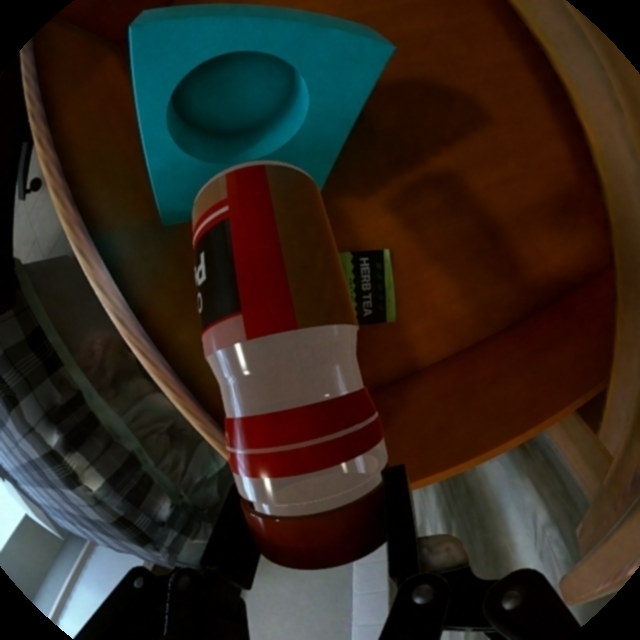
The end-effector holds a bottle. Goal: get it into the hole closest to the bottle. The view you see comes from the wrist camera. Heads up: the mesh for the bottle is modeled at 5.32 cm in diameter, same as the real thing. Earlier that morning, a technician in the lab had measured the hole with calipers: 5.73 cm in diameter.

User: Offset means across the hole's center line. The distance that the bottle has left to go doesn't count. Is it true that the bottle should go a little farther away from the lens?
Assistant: No
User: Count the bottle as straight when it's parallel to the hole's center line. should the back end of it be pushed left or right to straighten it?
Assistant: right
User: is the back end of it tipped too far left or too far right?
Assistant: left
